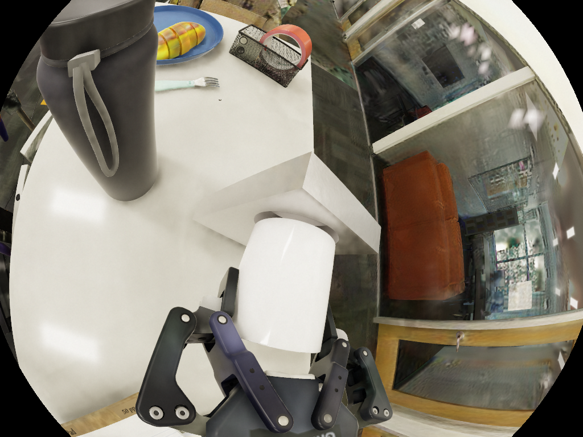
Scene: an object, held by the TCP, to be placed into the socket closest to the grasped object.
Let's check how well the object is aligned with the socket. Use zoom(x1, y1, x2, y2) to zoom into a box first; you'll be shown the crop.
zoom(200, 150, 420, 370)
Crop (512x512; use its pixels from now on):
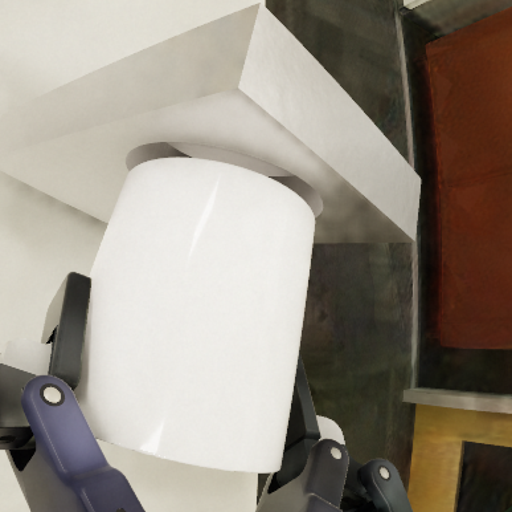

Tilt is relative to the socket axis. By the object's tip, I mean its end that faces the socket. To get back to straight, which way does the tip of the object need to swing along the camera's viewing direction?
Toward the camera

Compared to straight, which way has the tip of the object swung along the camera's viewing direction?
Away from the camera

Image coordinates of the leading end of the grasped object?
(219, 206)

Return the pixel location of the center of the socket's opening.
(222, 190)

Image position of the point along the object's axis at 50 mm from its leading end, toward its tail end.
(183, 351)

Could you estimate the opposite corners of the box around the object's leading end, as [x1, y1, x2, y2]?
[126, 155, 314, 243]

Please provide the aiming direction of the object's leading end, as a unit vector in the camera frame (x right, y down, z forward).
[0.23, -0.86, 0.46]

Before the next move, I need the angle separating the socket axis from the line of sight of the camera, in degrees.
71 degrees

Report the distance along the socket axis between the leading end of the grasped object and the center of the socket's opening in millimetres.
6.9 mm

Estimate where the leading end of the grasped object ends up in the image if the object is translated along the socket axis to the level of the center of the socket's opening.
(224, 187)
